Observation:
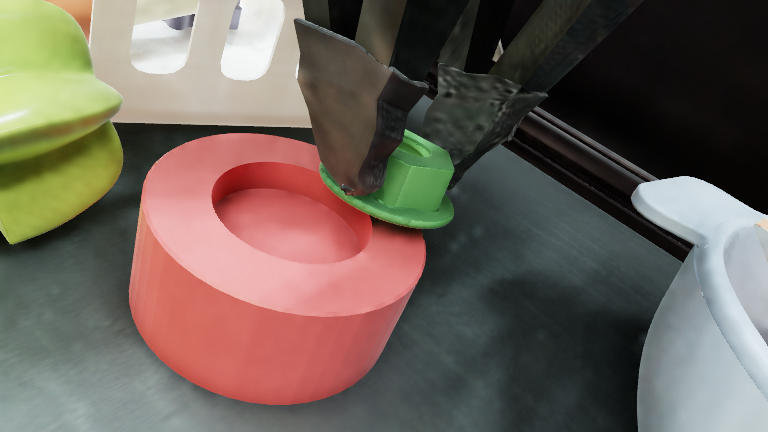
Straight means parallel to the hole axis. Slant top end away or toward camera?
toward

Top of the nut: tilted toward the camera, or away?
Away

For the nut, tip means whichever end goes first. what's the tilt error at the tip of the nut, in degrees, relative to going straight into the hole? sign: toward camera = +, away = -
+9°

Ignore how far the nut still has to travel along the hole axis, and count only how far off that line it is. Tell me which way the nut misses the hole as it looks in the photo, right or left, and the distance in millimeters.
Right, 18 millimeters

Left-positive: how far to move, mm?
18 mm

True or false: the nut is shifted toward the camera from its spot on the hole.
False
